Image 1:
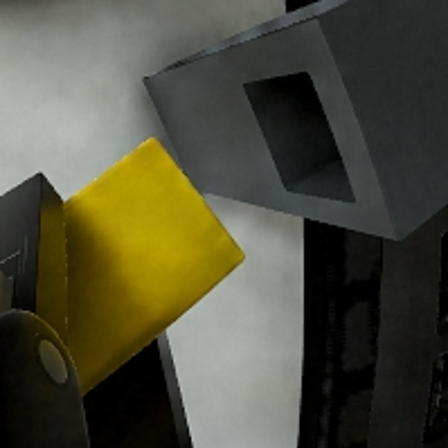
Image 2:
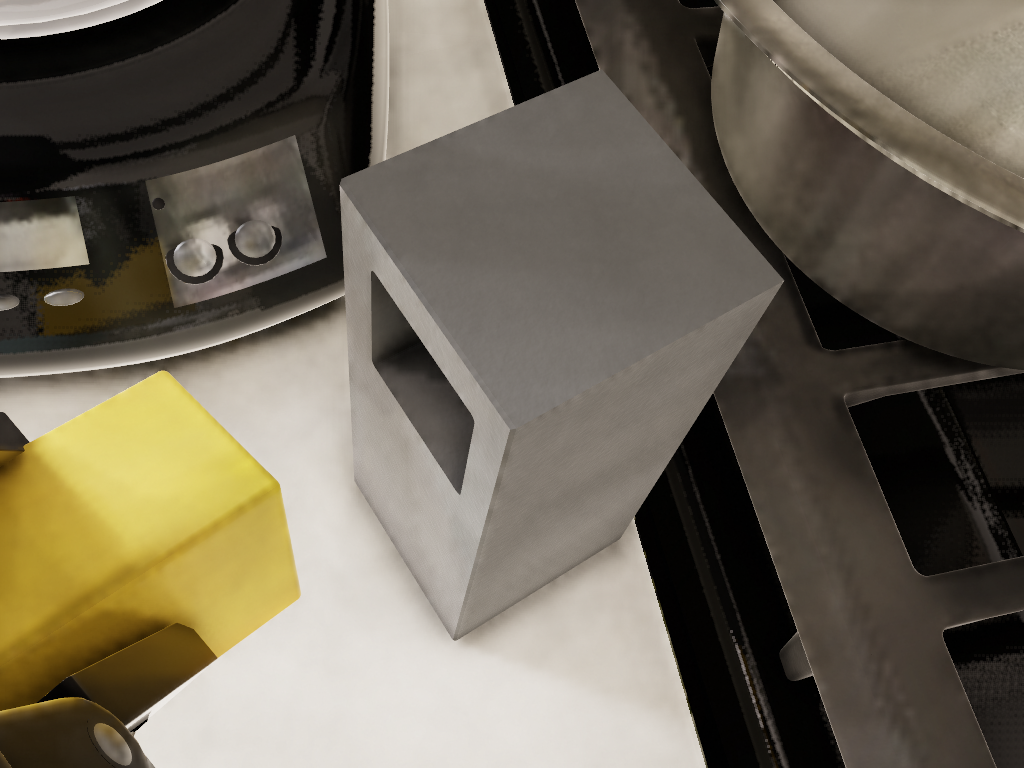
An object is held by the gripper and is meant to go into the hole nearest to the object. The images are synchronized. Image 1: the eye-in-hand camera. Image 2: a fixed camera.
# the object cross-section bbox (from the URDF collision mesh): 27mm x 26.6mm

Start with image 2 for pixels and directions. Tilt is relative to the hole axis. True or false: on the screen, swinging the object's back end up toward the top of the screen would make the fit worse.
False
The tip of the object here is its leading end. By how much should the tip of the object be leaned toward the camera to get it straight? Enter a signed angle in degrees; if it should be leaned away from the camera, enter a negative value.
10°
